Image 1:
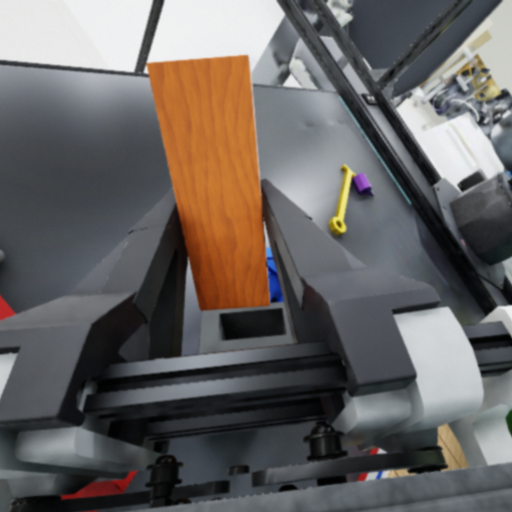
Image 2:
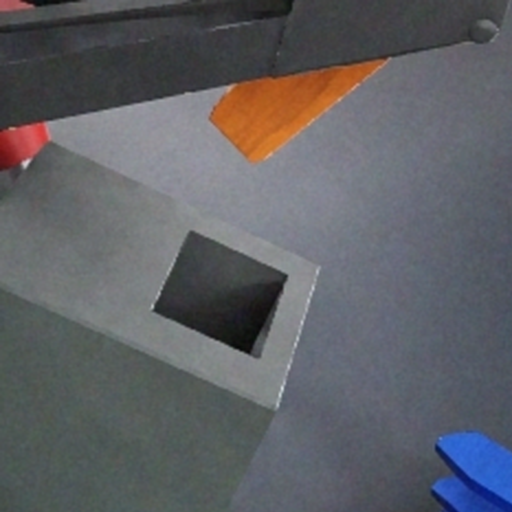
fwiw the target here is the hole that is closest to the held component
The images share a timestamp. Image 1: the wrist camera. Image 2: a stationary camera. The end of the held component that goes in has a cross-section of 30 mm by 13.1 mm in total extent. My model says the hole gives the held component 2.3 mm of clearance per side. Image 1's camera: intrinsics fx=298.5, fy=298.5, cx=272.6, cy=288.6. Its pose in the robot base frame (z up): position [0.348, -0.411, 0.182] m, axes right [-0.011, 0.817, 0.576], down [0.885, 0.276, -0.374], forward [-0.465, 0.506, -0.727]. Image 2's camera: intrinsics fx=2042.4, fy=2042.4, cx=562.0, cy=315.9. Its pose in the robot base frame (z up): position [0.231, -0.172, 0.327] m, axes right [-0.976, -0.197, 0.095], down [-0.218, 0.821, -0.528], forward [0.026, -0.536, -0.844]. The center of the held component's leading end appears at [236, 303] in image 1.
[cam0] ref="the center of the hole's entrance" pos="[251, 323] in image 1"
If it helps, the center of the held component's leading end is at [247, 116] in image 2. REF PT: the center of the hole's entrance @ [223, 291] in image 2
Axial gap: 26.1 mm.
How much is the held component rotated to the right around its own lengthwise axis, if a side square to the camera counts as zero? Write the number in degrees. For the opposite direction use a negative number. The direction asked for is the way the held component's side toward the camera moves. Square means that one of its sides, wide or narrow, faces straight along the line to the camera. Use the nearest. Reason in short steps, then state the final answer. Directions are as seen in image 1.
Across its leading end, its midline runs from [202, 306] to [270, 301]
Square to the camera, that would run from [201, 308] to [269, 298]
So it's rolled about 9° to the left
Final answer: -9
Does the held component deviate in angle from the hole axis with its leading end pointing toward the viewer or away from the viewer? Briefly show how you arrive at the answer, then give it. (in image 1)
If it were straight, the held component would be seen about 42° from end-on
It's seen about 63° from end-on
Its tail end leans 63 - 42 = 21° away from the viewer, so its leading end points toward the viewer
Final answer: Toward
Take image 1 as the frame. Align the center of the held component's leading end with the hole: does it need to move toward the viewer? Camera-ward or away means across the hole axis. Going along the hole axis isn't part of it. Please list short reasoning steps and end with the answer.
Image 1: leading end at [236, 303], hole at [251, 323]
Image 2: leading end at [247, 116], hole at [223, 291]
Let g be the gap along the axis, d the offset away from image 1's camera, and s the offset to the right in image 1
s ≈ -5.9 mm
In image 1 it looks 9.7 mm out along the axis: 0.61 g + 0.79 d + 0.02 s = 9.7
In image 2 it looks 25.9 mm out along the axis: 0.91 g + 0.05 d - 0.4 s = 25.9
Solving: g = 26.3 mm, d = -7.9 mm
Final answer: No
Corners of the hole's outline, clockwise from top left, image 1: [219, 313], [282, 308], [286, 334], [218, 341]
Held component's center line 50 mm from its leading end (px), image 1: [219, 184]
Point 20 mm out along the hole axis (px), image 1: [248, 298]
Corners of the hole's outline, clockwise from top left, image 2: [189, 229], [288, 274], [259, 360], [150, 310]
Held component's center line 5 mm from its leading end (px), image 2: [270, 95]
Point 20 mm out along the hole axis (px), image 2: [274, 183]
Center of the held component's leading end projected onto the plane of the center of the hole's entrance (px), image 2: [181, 257]
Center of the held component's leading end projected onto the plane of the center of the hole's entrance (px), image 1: [242, 337]
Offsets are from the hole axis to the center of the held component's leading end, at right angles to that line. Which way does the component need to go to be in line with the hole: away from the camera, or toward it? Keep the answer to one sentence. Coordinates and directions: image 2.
It needs to go toward the camera.
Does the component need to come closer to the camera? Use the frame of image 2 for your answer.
Yes.
